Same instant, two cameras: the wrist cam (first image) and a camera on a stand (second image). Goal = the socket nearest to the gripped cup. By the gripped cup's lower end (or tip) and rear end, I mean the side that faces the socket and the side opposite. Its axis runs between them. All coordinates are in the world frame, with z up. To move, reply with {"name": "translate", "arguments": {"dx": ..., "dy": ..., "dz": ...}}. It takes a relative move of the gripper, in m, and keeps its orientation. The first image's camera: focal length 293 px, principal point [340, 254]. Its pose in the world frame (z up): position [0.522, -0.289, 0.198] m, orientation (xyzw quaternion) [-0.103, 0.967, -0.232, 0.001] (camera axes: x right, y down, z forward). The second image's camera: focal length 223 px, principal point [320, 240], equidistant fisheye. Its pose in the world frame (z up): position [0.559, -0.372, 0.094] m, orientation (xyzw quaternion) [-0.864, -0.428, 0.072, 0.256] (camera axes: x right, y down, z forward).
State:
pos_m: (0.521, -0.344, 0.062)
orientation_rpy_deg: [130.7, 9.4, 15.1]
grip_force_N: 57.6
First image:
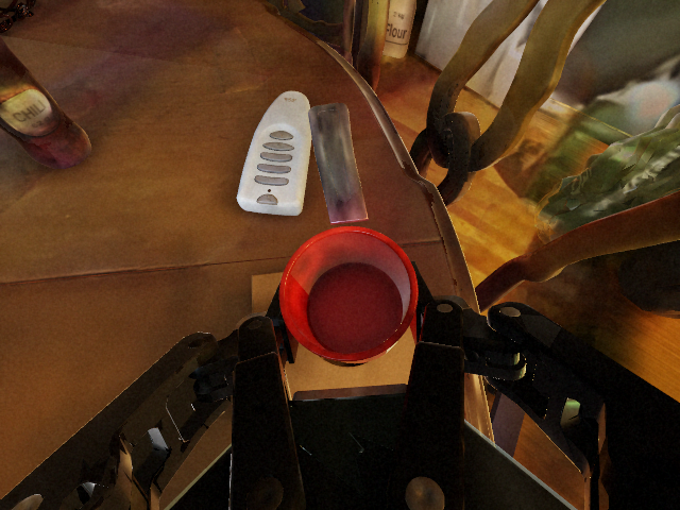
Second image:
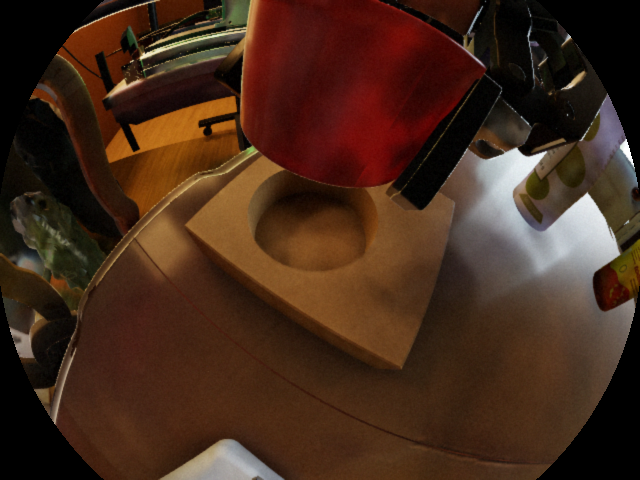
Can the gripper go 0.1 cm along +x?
{"name": "translate", "arguments": {"dx": 0.001, "dy": 0.000, "dz": 0.000}}
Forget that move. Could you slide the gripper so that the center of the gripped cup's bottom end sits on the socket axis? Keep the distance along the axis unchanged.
{"name": "translate", "arguments": {"dx": 0.002, "dy": -0.003, "dz": 0.000}}
